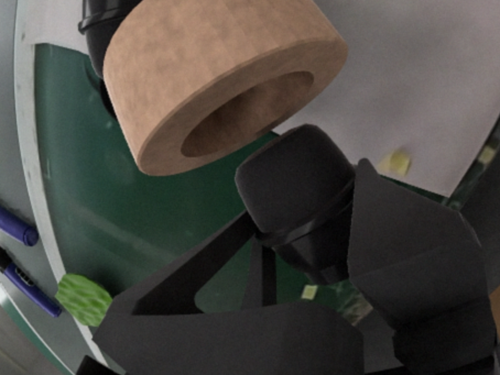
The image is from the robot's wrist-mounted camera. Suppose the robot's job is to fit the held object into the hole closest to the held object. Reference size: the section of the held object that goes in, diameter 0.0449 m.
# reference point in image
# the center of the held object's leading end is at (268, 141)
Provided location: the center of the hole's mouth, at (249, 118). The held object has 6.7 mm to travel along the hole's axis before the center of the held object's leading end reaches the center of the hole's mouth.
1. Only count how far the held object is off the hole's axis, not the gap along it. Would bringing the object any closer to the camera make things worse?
No
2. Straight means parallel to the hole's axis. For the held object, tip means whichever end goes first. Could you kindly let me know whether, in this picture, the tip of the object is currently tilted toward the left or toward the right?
The tip is tilted toward the left.
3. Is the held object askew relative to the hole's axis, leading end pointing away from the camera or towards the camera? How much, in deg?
Towards, 9 deg
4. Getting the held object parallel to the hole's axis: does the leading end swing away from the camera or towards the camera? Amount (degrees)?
Away, 9 deg
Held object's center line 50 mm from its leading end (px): (335, 240)
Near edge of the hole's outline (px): (235, 96)
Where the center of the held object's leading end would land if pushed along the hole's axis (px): (260, 127)
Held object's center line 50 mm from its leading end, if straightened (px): (334, 246)
